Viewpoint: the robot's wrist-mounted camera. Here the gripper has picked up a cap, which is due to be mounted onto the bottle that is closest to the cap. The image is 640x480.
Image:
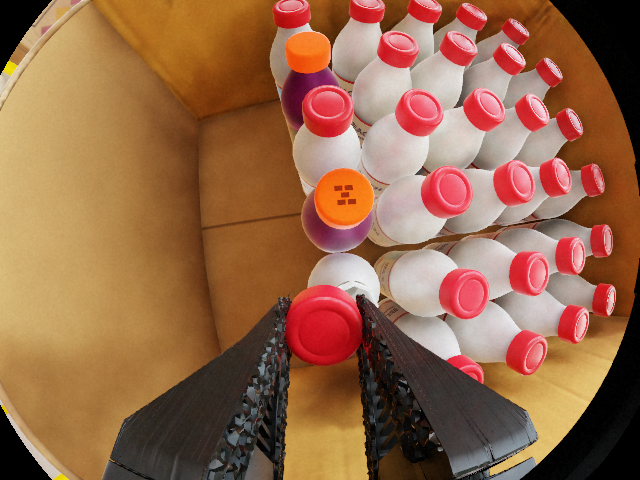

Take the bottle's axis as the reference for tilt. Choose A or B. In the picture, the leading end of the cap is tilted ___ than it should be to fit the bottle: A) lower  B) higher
B

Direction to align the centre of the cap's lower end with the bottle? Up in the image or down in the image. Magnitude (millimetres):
Up, 0.2 mm

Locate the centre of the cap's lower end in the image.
[323, 319]

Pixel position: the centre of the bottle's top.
[354, 307]

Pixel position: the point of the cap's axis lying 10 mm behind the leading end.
[323, 329]

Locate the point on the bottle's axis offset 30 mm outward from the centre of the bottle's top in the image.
[364, 324]

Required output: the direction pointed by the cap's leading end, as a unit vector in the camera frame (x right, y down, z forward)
[0.00, -0.06, 1.00]

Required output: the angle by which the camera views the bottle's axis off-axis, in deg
14 deg

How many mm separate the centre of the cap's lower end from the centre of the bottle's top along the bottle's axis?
Unclear from nearly end-on: probably 12 to 25 mm. A look from the side would settle it.

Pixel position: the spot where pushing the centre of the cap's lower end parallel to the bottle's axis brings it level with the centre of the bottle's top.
[323, 308]
